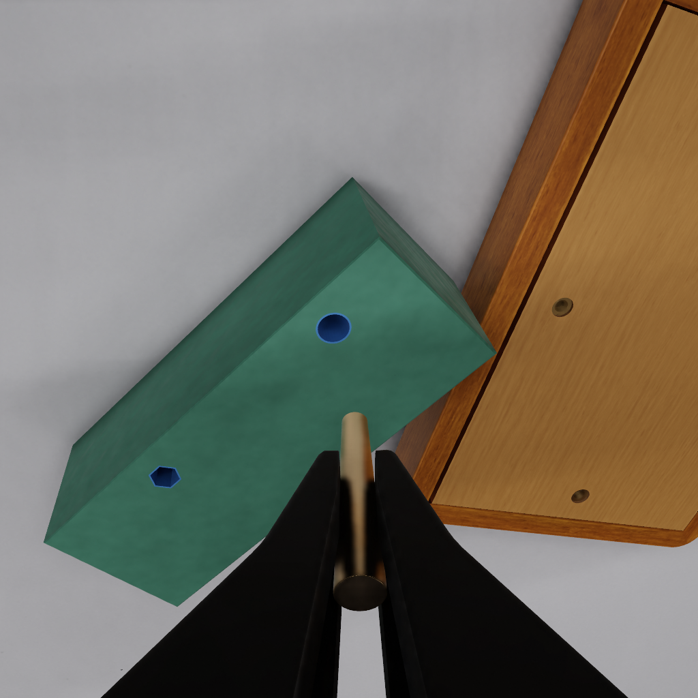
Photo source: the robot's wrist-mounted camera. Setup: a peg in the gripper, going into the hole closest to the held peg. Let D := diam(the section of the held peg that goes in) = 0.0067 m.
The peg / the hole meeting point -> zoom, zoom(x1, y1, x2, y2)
zoom(210, 260, 500, 550)
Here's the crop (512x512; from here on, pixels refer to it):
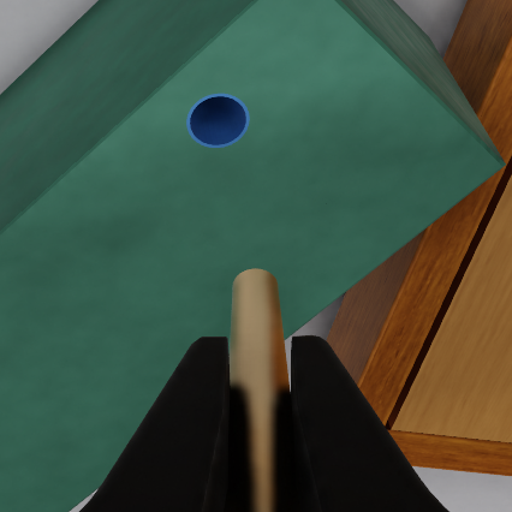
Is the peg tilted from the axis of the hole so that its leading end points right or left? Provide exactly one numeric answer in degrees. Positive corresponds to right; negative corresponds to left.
7
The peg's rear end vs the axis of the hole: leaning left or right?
left
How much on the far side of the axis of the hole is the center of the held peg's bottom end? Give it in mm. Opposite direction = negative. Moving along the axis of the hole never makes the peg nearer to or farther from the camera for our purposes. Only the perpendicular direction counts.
2.2
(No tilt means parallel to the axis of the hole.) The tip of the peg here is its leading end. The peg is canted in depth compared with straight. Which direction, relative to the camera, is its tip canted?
Away from the camera
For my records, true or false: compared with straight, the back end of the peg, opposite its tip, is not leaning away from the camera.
True
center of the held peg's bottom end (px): [255, 287]
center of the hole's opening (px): [218, 121]
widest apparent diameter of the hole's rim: 56 px
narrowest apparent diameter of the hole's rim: 48 px
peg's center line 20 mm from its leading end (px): [259, 412]
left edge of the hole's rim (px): [190, 127]
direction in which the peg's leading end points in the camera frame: [-0.01, -0.51, 0.86]
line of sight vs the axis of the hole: 32°
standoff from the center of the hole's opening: 32.2 mm
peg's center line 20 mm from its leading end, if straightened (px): [286, 417]
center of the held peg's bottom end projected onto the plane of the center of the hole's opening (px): [218, 135]
